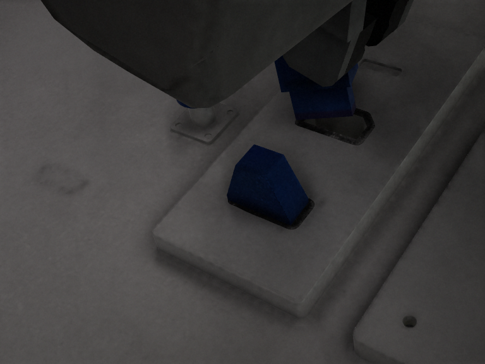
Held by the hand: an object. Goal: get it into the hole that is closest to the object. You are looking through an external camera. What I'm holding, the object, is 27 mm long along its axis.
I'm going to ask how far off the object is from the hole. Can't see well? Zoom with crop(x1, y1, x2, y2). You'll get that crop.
crop(260, 70, 400, 210)
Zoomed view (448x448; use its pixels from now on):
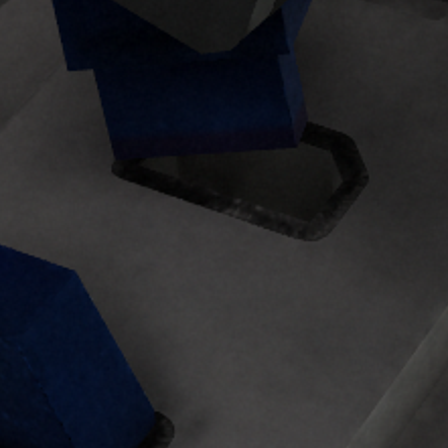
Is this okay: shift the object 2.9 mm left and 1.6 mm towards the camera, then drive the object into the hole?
Not yet. That move goes the wrong way. Tilt the object's tail end 4° right and 14° towards the camera, pivoting on its bottom. Move the object 2.9 mm right and 1.6 mm towards the camera. Then guide it straight in.
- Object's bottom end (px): (213, 134)
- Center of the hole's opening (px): (248, 161)
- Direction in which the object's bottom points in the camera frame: [0.24, 0.82, 0.53]
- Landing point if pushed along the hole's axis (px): (216, 154)
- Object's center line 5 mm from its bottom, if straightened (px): (209, 94)
